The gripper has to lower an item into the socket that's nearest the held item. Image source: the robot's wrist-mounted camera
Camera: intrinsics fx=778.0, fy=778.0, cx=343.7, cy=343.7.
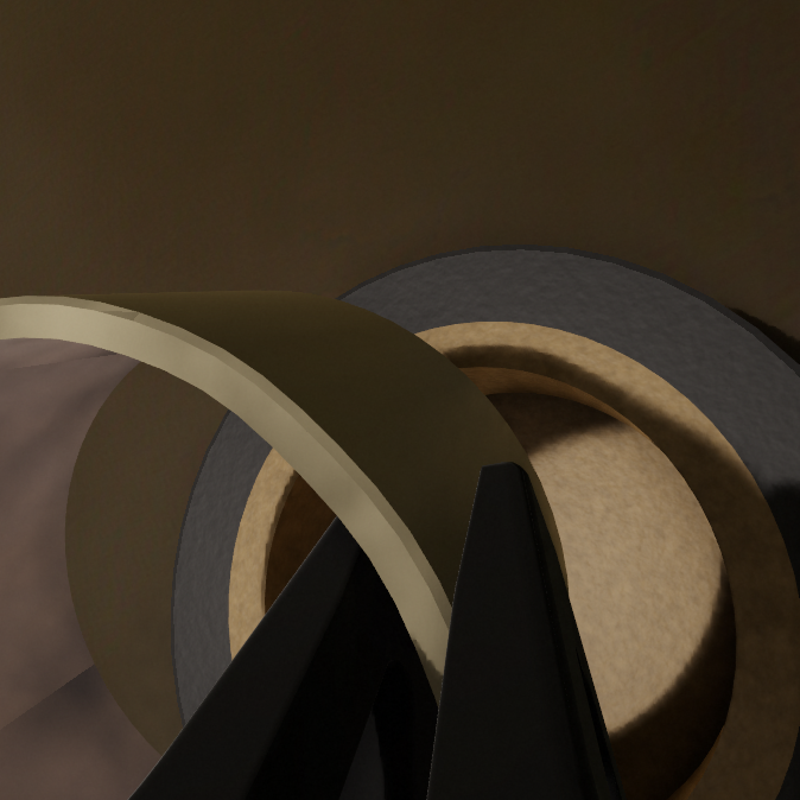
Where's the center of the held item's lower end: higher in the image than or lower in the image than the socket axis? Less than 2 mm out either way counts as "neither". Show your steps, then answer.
Leading end at (274, 575), socket at (466, 602)
Gap along the axis ≈ 41.1 mm
Pushed straight in, it lands at (391, 574)
Its miss has a component of 32.6 px toward the top of the picture
Scale that way ≈ 5.6 px/mm
Offset = 32.6 / 5.6 = 5.8 mm
So: higher
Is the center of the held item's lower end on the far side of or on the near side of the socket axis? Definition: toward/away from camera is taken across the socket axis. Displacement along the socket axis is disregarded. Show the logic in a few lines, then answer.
Leading end at (274, 575), socket at (466, 602)
Gap along the axis ≈ 41.1 mm
Pushed straight in, it lands at (391, 574)
Its miss has a component of 72.4 px to the far side
Scale that way ≈ 4.95 px/mm
Offset = 72.4 / 4.95 = 14.6 mm
So: far side
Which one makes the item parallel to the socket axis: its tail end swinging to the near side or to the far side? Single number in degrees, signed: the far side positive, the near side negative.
5
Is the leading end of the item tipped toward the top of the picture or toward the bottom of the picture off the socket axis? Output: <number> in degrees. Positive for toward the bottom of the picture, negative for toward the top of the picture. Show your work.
Leading end at (274, 575)
30 mm back along its center line: (156, 670)
If it were straight, that would be at (132, 577)
The difference has a component of 93.9 px toward the bottom of the picture
At about 9.33 px/mm, that's 93.9 / 9.33 = 10.1 mm
Its tail end leans asin(10.1 / 30) = 20° that way, so its leading end points toward the top of the picture
So: -20
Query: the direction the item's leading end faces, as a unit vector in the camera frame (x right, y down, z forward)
[0.36, -0.08, 0.93]
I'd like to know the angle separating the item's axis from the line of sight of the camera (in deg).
33
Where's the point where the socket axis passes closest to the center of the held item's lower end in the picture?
(365, 613)
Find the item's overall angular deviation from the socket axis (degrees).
20
